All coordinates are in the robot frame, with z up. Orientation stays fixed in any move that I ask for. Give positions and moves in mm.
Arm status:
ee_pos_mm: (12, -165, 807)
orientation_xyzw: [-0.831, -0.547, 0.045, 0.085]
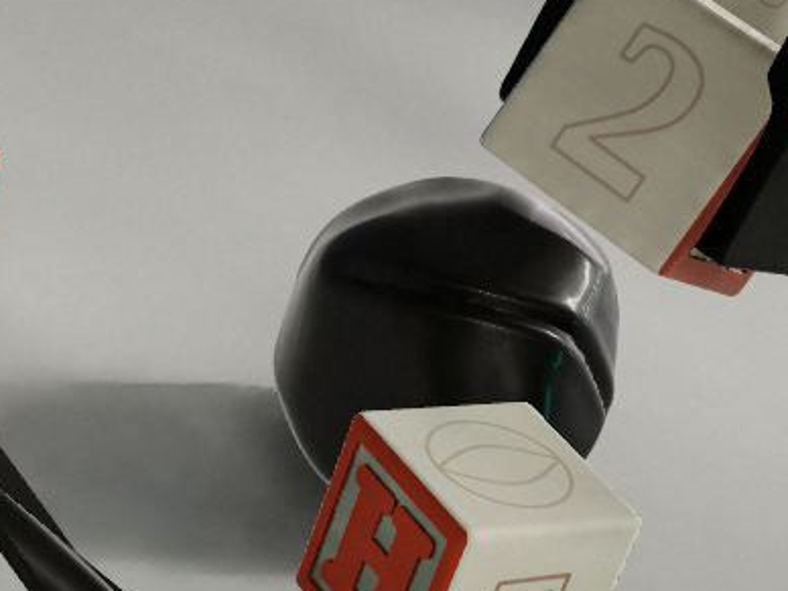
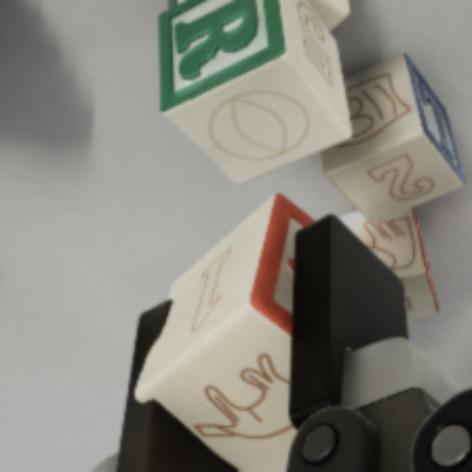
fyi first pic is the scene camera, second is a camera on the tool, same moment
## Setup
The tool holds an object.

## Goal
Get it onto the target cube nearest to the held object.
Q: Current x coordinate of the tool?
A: 12 mm
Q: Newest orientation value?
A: [-0.831, -0.547, 0.045, 0.085]
